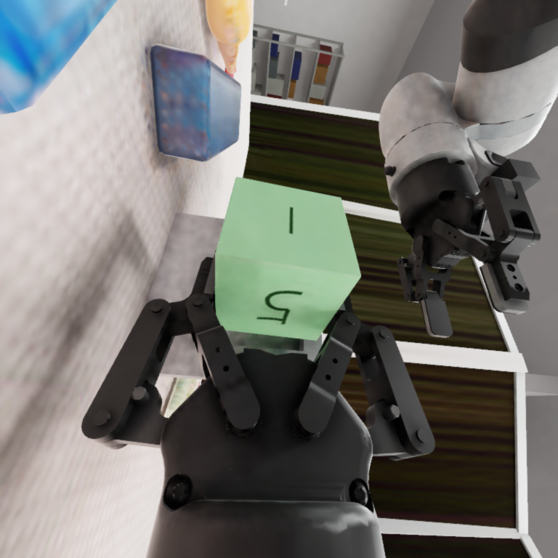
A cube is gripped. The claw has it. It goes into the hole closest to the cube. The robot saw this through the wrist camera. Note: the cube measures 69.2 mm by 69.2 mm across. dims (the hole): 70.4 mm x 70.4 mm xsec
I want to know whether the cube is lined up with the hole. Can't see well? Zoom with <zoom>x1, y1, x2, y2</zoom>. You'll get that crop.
<zoom>150, 170, 360, 380</zoom>
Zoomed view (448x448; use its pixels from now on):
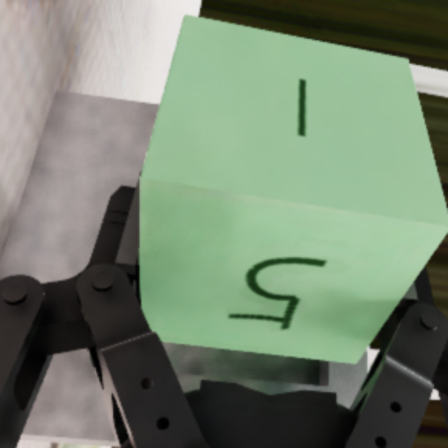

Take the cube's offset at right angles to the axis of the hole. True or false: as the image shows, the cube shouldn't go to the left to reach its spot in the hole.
False

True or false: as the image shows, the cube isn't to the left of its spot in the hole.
True

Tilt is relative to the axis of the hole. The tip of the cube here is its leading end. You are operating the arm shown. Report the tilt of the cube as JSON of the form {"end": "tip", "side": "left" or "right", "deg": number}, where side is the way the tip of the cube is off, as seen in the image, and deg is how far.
{"end": "tip", "side": "left", "deg": 1.6}

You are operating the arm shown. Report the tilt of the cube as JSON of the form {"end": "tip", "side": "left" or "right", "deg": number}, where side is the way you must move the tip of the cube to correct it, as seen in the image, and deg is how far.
{"end": "tip", "side": "right", "deg": 1.6}

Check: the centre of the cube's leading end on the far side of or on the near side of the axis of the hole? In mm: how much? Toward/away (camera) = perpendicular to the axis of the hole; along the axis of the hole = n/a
far side, 3.4 mm

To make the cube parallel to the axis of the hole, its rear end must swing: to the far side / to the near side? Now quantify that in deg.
near side, 13.8°

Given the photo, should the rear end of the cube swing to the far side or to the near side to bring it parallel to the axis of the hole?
near side

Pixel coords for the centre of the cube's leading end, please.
(255, 264)

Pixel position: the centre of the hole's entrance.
(236, 280)

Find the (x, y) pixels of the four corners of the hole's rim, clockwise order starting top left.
(155, 188), (331, 209), (328, 386), (121, 368)

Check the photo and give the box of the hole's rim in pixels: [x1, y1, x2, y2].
[121, 188, 331, 386]

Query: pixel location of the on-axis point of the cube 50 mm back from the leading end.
(285, 160)

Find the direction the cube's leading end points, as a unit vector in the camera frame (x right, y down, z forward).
[-0.20, 0.63, 0.75]

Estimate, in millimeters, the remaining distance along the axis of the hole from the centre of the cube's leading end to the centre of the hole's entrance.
10.7 mm

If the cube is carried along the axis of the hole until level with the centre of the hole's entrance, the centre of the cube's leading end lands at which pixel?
(252, 275)

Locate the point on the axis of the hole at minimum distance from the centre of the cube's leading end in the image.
(238, 269)
